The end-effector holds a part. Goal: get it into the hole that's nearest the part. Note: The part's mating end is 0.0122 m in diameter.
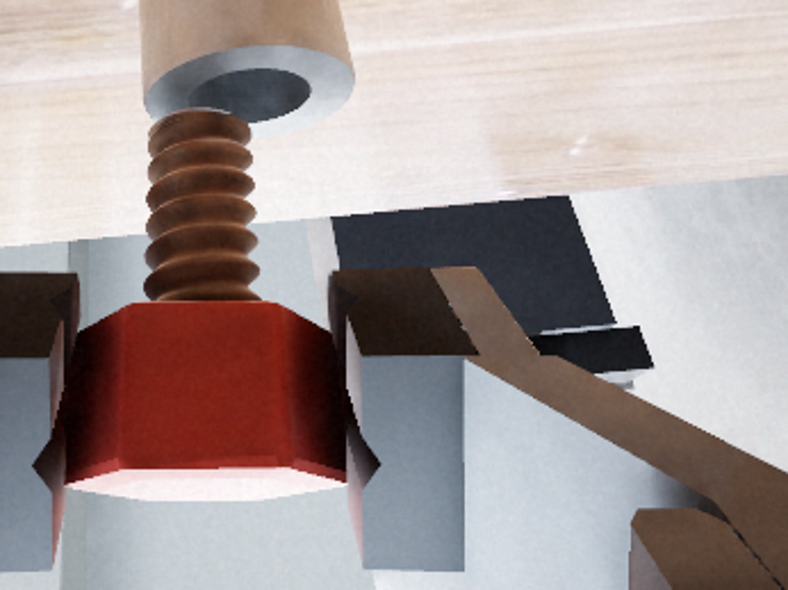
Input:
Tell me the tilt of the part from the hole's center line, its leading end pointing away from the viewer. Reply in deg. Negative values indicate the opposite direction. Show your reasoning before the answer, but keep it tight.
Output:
If it were straight, the part would be seen about 66° from end-on
It's seen about 65° from end-on
Its back end leans 66 - 65 = 1° toward the viewer, so its leading end points away from the viewer
Answer: 1
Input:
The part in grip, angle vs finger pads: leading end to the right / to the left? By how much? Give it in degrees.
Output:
0°
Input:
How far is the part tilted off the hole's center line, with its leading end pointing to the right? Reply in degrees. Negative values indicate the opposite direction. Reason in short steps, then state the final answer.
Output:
Leading end at (199, 126)
30 mm back along its center line: (204, 432)
If it were straight, that would be at (226, 432)
The difference has a component of 21.9 px to the left
At about 10.72 px/mm, that's 21.9 / 10.72 = 2.0 mm
Its back end leans asin(2.0 / 30) = 4° that way, so its leading end points to the right
Answer: 4
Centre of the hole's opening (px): (249, 97)
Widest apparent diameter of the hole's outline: 123 px
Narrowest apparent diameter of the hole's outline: 54 px
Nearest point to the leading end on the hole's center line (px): (253, 121)
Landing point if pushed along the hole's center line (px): (197, 102)
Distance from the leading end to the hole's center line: 6.3 mm
